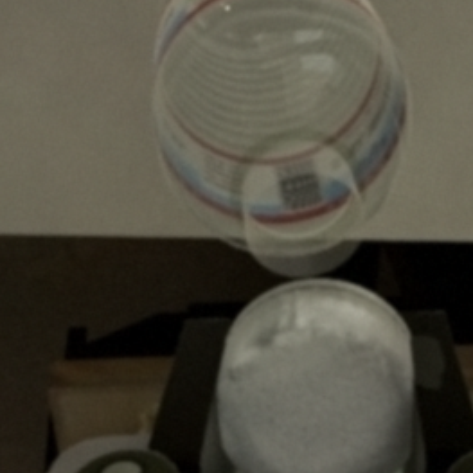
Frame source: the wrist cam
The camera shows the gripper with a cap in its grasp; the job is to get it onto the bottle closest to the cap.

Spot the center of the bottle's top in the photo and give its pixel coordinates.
(298, 194)
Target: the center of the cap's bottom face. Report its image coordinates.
(319, 368)
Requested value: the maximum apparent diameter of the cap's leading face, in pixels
194 px
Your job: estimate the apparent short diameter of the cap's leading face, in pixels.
169 px
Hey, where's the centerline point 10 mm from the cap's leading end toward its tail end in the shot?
(317, 403)
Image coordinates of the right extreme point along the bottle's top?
(366, 180)
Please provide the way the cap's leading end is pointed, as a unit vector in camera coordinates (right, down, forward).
[0.07, -0.44, 0.89]
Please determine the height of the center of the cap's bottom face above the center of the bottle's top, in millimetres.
67.9 mm
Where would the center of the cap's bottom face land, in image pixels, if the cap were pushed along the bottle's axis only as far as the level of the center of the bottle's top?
(277, 155)
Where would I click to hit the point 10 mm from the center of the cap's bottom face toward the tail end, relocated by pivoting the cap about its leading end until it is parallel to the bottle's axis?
(328, 415)
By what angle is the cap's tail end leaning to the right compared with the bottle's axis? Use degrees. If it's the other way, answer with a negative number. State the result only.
-7
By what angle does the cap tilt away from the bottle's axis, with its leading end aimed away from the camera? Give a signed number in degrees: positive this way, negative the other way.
14
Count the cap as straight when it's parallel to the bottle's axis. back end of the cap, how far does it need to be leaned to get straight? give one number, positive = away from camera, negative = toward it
+14°
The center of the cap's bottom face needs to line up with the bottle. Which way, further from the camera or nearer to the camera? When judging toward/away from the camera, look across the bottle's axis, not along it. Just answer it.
Further
